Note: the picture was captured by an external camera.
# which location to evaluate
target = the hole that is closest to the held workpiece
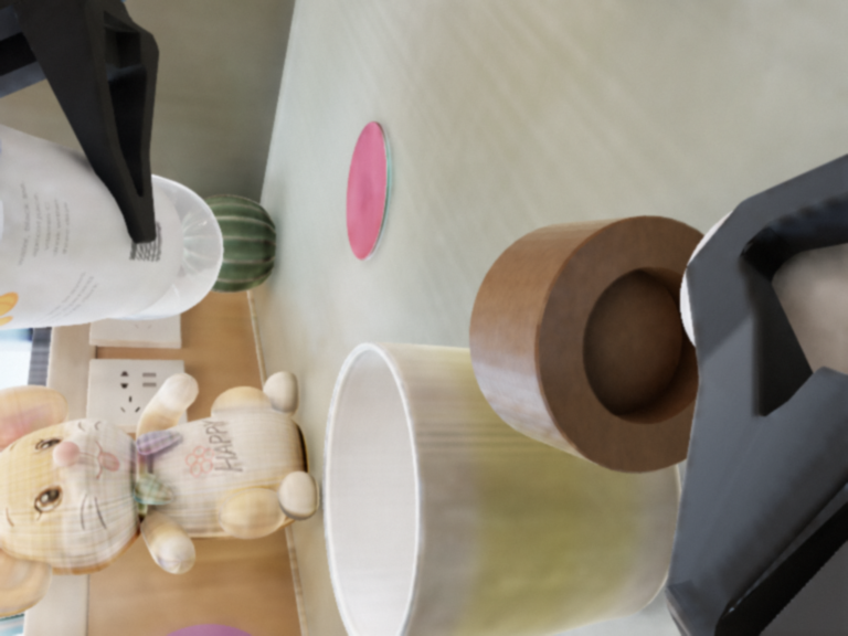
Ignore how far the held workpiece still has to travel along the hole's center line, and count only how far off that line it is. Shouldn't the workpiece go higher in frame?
No
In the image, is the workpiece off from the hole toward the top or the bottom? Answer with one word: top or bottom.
top
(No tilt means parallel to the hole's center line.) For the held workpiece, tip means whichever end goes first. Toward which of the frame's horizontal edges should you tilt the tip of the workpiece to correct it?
Toward the bottom edge
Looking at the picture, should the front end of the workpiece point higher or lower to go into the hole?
lower
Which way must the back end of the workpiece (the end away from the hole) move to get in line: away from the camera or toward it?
Away from the camera
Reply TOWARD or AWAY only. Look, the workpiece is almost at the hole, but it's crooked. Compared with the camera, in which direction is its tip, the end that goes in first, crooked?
AWAY
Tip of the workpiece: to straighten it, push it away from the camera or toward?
Toward
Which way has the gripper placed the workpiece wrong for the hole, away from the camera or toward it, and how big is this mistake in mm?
Toward the camera, 4.9 mm.
